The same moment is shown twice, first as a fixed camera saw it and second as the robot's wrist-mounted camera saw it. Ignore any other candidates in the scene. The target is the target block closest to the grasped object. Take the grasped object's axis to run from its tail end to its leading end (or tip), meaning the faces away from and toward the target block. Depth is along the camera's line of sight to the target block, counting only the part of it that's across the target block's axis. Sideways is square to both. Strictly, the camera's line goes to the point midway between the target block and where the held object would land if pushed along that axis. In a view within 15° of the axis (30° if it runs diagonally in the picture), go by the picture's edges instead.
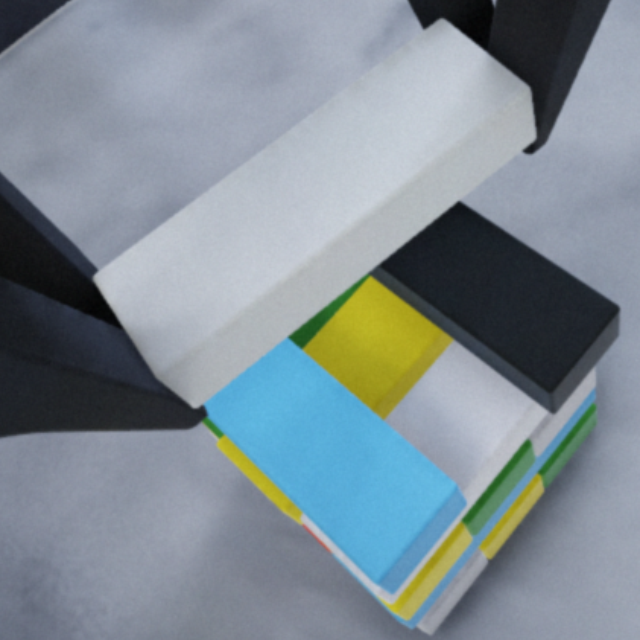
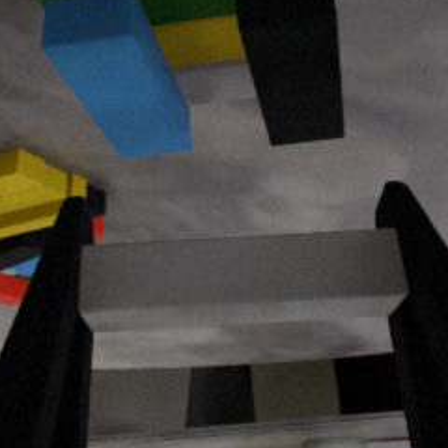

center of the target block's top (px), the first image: (367, 341)
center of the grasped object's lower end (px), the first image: (336, 226)
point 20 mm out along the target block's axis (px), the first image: (334, 286)
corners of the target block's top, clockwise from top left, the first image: (368, 273), (443, 331), (367, 416), (294, 352)
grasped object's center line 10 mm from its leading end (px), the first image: (312, 181)
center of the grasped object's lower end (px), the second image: (237, 249)
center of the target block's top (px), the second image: (205, 43)
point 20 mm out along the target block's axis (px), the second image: (211, 139)
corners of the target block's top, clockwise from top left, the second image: (151, 27), (243, 15), (254, 58), (170, 69)
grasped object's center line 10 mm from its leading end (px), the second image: (242, 313)
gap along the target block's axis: 38.2 mm
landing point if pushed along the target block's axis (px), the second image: (221, 53)
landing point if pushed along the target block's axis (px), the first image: (400, 347)

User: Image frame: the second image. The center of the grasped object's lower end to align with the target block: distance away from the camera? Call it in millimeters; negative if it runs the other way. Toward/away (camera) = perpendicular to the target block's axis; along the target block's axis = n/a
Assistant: -4.4

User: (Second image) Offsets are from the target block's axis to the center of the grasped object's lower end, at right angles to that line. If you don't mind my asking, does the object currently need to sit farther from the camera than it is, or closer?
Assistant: closer

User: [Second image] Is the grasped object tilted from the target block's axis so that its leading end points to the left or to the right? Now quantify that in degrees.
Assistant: 0°

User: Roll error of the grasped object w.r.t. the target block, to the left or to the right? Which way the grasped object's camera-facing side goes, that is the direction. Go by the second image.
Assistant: right

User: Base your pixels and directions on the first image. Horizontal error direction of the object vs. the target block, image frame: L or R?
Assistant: R

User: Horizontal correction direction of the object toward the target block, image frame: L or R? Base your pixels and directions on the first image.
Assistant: L
